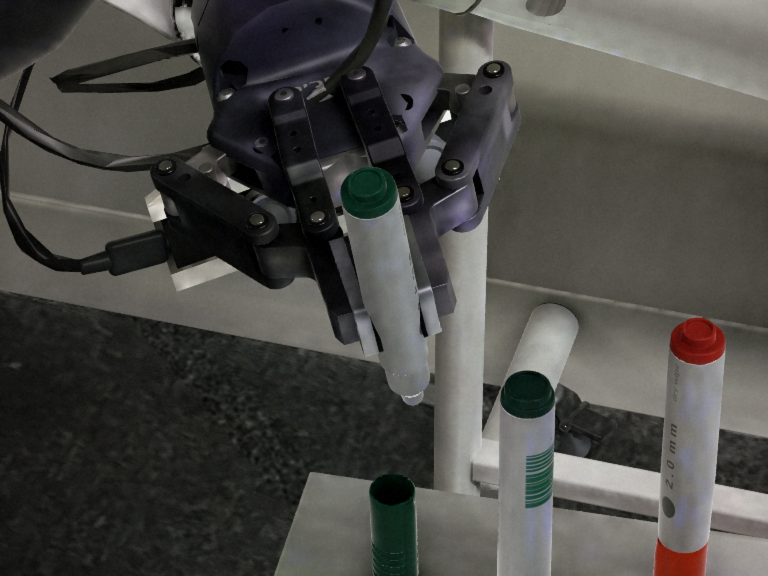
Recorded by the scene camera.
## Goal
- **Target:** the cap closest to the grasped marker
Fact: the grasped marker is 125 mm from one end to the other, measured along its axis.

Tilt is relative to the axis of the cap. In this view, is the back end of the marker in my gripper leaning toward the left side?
Yes

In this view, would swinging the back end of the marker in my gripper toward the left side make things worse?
Yes

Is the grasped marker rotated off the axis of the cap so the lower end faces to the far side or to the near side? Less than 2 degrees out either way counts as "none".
far side

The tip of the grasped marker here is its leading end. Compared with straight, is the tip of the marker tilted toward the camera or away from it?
The tip is tilted 14° away from the camera.

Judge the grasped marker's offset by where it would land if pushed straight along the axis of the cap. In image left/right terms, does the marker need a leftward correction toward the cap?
Yes

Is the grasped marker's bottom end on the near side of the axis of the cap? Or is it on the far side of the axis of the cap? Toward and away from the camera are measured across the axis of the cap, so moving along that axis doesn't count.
far side
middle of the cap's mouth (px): (392, 489)
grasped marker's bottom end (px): (414, 403)
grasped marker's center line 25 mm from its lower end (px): (405, 363)
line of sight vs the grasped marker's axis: 32 degrees
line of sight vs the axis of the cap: 44 degrees
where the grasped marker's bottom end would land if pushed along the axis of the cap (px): (414, 477)
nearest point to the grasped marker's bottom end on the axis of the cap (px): (391, 415)
